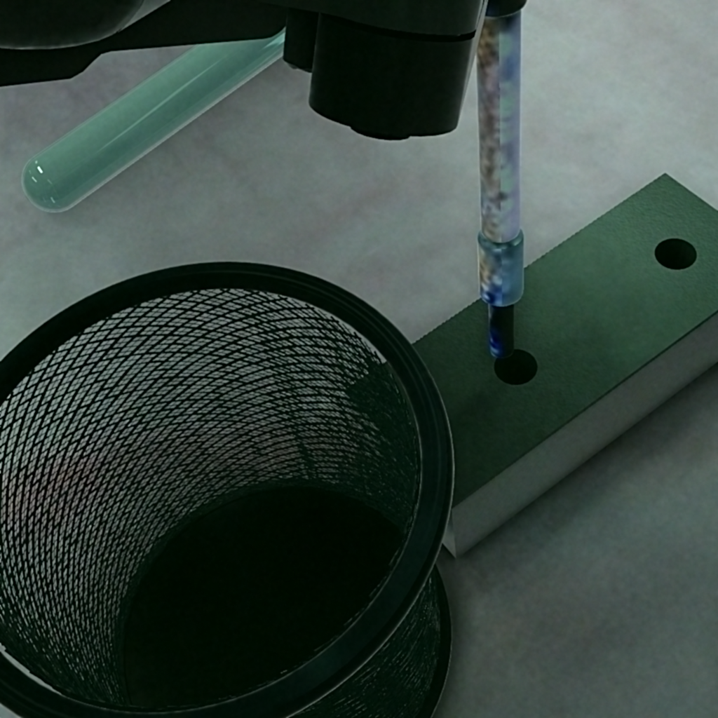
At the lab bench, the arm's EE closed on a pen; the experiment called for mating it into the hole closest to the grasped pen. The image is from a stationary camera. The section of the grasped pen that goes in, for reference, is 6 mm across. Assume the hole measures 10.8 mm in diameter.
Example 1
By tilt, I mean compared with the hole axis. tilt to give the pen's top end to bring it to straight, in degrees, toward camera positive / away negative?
+10°

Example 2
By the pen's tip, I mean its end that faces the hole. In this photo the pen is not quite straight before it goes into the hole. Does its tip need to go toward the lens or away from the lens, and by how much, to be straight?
Away from the lens, 10°

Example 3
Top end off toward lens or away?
away

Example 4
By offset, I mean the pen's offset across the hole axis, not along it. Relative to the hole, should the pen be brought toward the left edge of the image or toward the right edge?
It should be brought toward the right edge.

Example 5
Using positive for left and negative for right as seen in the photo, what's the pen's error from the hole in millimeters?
+3.4 mm
